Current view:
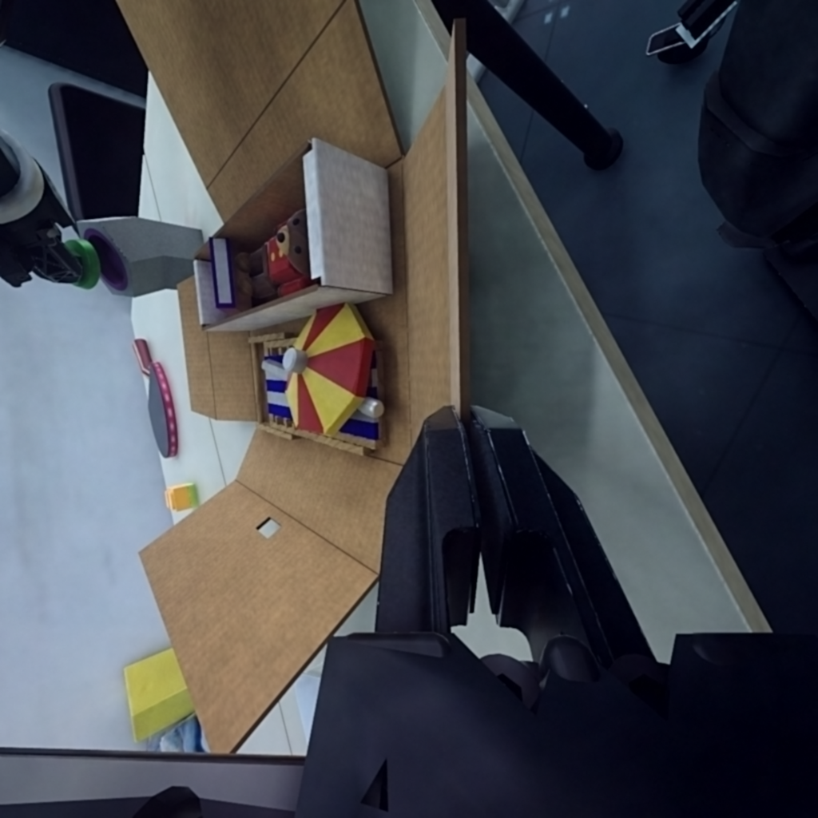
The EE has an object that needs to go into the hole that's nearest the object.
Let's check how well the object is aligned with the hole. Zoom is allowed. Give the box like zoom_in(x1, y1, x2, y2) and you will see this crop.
zoom_in(20, 190, 130, 300)
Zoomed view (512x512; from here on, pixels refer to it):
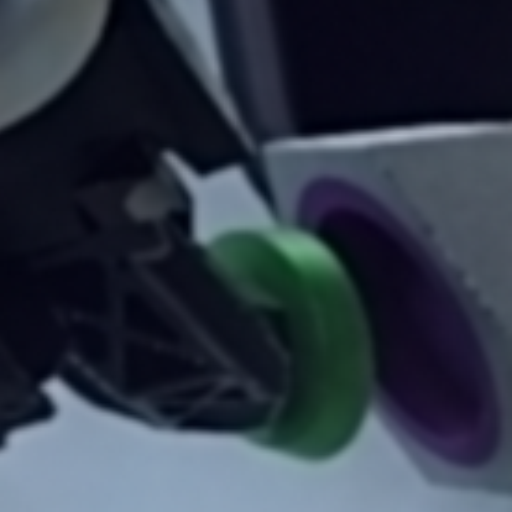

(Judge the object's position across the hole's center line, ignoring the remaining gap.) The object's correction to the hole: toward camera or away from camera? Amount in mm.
Toward camera, 2.5 mm.

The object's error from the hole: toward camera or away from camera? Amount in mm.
Away from camera, 2.5 mm.

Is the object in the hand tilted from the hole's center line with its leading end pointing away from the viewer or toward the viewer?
away

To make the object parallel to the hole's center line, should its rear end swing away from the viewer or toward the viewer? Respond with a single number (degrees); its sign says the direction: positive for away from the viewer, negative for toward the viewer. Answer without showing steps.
11

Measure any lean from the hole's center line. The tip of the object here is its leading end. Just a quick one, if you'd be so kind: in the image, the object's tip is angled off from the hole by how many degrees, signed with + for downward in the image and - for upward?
+19°

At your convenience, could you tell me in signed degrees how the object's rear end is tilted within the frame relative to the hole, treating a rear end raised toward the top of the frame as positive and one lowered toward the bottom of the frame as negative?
+19°
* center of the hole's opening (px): (399, 328)
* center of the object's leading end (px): (298, 346)
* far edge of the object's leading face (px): (225, 352)
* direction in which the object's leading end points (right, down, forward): [0.31, -0.20, 0.93]
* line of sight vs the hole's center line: 66°
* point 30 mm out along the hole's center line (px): (223, 361)
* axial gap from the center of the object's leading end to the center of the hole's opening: 16.7 mm
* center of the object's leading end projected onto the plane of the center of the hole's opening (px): (392, 329)
